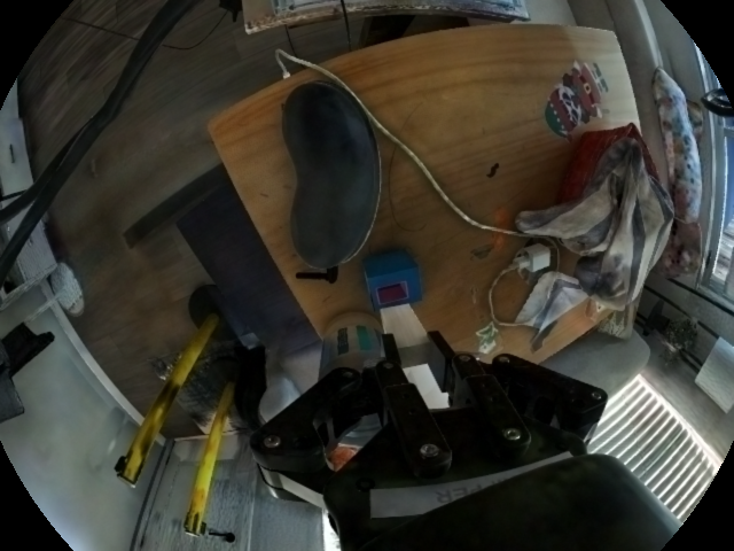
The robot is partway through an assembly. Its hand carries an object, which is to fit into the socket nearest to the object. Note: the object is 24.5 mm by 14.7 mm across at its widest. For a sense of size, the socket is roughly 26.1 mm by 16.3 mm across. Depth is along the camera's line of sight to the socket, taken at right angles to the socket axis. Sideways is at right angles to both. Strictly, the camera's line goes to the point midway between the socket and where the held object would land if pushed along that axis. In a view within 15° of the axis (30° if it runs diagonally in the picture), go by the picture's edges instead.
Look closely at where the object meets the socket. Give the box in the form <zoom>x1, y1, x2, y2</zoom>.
<zoom>300, 220, 480, 400</zoom>
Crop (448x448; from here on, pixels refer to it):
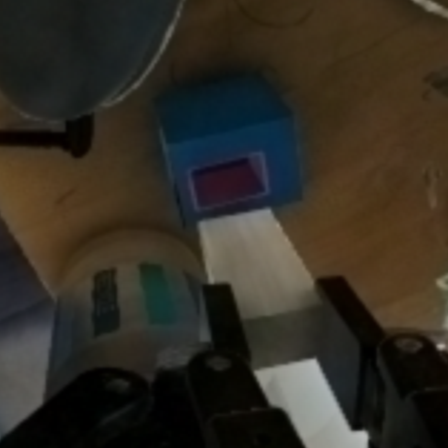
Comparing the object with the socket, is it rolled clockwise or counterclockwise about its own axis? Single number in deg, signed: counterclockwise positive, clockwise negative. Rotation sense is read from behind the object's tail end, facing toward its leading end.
-3
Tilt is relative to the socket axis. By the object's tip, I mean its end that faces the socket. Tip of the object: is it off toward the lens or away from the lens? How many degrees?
Away from the lens, 12°
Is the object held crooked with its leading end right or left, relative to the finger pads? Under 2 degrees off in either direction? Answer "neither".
neither
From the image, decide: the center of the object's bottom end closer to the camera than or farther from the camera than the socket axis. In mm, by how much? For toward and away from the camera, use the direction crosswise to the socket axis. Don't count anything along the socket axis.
farther, 5 mm
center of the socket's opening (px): (229, 181)
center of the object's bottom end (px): (236, 234)
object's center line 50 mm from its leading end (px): (261, 296)
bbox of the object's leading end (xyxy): [197, 207, 274, 261]
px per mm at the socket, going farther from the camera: 2.4
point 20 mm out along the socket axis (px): (241, 208)
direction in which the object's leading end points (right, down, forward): [-0.04, -0.20, 0.98]
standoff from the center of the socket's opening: 27 mm
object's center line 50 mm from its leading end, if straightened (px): (274, 326)
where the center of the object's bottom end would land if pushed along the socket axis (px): (221, 197)
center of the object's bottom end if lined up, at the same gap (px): (245, 217)
